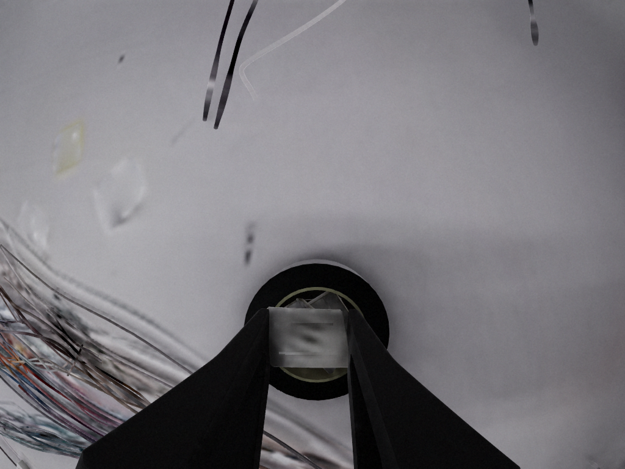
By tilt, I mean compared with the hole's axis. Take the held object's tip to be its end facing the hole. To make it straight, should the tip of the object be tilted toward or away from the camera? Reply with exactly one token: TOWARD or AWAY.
TOWARD
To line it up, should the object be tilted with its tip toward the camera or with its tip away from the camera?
Tilt it 13° with its tip toward the camera.
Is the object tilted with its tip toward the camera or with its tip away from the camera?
It's tilted 13° with its tip away from the camera.
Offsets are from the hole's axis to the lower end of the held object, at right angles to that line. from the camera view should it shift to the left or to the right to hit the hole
to the right
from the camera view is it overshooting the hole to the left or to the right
to the left
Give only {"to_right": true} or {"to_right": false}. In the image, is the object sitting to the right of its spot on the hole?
{"to_right": false}
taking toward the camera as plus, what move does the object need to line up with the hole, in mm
-2.9 mm
